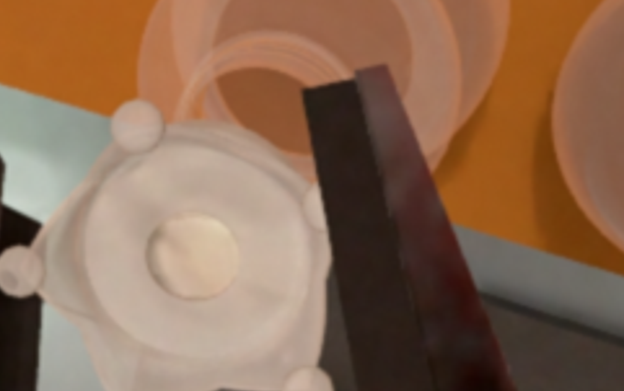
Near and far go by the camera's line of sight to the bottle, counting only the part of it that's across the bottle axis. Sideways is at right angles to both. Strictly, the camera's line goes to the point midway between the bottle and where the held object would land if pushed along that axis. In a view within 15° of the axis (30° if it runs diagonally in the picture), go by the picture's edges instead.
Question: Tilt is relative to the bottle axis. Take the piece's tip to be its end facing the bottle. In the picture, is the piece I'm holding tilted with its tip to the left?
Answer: Yes
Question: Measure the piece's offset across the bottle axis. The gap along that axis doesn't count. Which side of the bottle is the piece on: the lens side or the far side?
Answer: the far side
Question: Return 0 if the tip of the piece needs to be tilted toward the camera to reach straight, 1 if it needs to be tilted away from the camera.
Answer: 0
